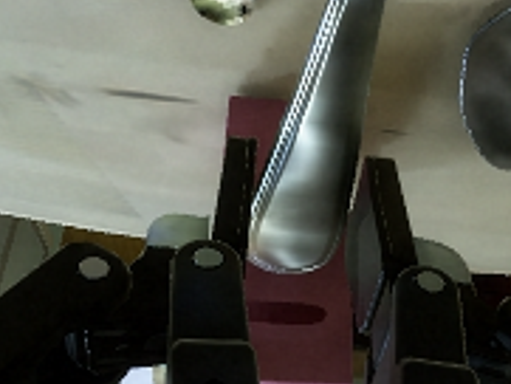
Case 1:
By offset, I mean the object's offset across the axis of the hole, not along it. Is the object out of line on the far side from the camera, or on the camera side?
On the far side from the camera, 6.9 mm.
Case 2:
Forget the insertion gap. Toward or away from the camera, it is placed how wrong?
Too far away from the camera
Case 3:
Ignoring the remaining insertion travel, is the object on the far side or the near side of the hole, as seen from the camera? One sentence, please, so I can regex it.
It is on the far side.
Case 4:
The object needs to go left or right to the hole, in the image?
Right
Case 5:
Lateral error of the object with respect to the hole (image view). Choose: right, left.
Left
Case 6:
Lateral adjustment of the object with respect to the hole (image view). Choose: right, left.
Right
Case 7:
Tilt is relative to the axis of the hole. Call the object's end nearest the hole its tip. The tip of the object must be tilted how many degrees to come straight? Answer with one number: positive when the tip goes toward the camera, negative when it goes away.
-10°
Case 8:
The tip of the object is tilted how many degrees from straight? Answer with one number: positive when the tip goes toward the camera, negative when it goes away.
+10°
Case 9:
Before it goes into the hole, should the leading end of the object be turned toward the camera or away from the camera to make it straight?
away
